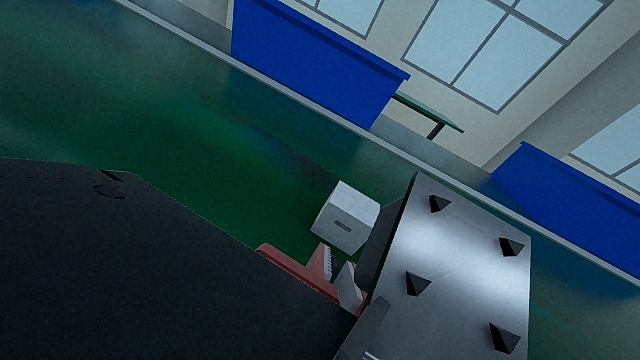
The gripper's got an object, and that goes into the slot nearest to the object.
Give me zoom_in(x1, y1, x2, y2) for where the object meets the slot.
zoom_in(280, 210, 380, 310)
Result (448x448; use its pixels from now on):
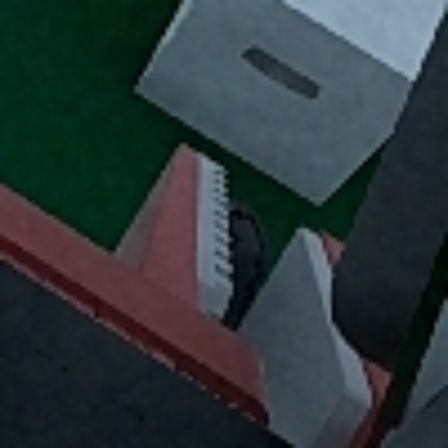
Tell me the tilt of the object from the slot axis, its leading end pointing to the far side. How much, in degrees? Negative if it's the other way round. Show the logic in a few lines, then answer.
Leading end at (241, 201)
10 mm back along its center line: (215, 262)
If it were straight, that would be at (223, 256)
The difference has a component of 12.6 px to the far side
At about 4.26 px/mm, that's 12.6 / 4.26 = 3.0 mm
Its back end leans asin(3.0 / 10) = 17° that way, so its leading end points to the near side
=> -17
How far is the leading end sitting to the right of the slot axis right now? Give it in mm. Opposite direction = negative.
0.7
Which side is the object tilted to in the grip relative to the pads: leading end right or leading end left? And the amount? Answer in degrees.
Hard to tell from this view: probably between 7° left and 22° right. A closer look or another angle would help.
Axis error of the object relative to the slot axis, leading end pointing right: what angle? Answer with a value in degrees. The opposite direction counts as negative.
5
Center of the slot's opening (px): (280, 73)
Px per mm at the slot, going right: 5.5
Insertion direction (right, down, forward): [0.32, -0.46, 0.83]
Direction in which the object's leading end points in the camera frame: [0.44, -0.66, 0.61]
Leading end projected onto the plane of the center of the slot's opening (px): (288, 62)
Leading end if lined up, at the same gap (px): (233, 212)
